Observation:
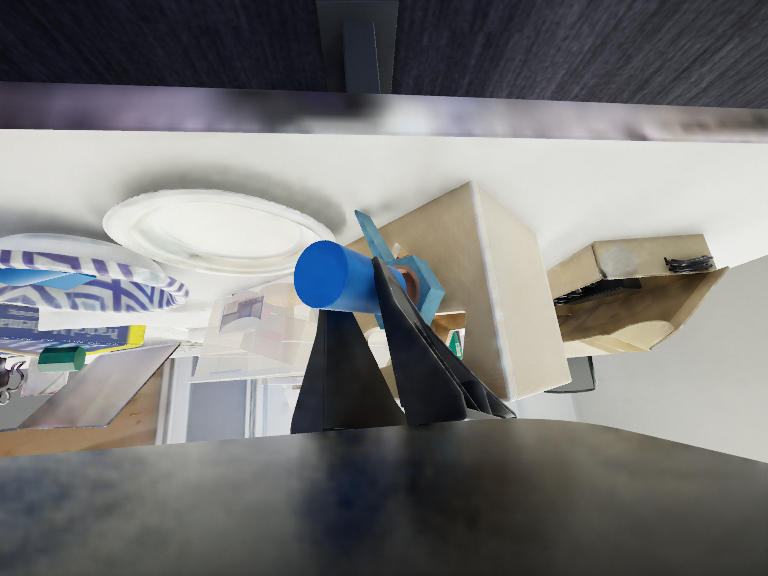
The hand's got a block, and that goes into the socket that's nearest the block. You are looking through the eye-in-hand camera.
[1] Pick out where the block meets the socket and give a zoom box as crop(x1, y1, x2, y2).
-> crop(260, 200, 480, 420)
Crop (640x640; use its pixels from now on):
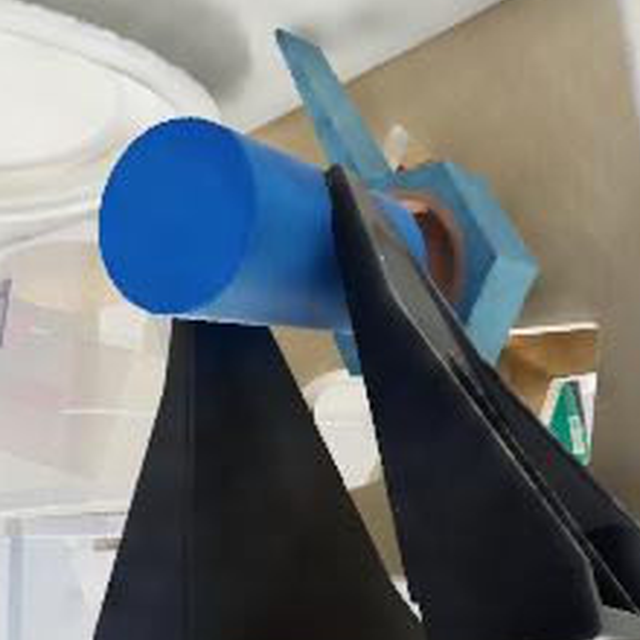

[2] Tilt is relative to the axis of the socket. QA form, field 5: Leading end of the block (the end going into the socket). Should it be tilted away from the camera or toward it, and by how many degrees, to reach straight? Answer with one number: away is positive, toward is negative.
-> -13°

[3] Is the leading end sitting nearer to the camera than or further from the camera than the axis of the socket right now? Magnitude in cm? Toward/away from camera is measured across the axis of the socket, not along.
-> 0.00 cm
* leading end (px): [360, 262]
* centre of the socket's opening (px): [395, 270]
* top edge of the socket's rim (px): [411, 200]
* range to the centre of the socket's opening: 18.7 cm
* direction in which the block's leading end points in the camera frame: [0.45, 0.12, 0.88]
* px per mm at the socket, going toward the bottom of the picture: 4.6
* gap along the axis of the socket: 1.16 cm
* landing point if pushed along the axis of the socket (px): [395, 270]
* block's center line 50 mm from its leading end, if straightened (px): [163, 215]
